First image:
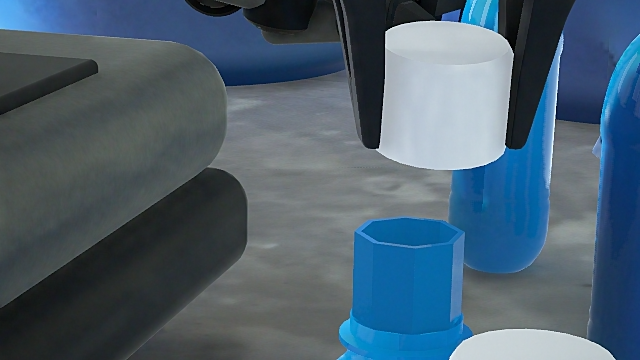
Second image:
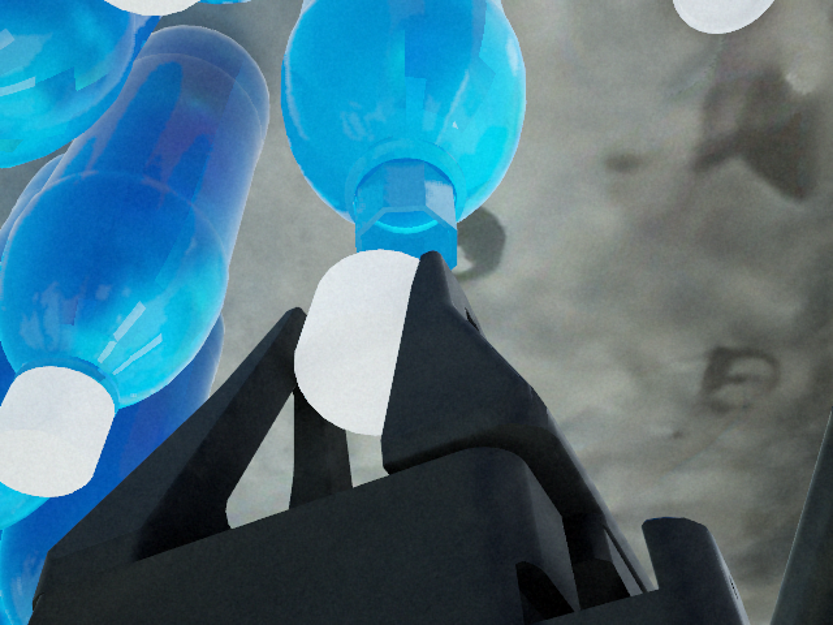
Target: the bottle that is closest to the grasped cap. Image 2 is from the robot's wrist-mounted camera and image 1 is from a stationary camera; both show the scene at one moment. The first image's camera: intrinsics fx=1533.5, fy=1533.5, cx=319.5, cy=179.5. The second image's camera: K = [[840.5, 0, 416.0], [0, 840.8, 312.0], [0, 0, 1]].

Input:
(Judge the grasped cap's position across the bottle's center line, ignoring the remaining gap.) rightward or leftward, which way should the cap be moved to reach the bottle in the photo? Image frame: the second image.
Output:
rightward

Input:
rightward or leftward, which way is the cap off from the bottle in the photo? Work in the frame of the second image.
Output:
leftward

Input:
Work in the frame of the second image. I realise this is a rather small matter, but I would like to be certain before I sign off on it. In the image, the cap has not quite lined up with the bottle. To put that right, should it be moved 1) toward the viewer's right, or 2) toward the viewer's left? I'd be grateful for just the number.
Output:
1

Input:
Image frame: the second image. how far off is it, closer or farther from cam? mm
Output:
farther, 2 mm

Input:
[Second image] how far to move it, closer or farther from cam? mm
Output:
closer, 2 mm

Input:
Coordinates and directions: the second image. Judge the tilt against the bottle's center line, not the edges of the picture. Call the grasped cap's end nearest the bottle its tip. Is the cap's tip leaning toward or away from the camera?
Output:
It's leaning away from the camera.

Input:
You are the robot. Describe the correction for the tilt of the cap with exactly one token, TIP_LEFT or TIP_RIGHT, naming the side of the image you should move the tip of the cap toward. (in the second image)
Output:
TIP_LEFT

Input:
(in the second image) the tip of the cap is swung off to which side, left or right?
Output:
right

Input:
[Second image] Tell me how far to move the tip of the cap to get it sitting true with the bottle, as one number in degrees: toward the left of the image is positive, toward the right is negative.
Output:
4.6°
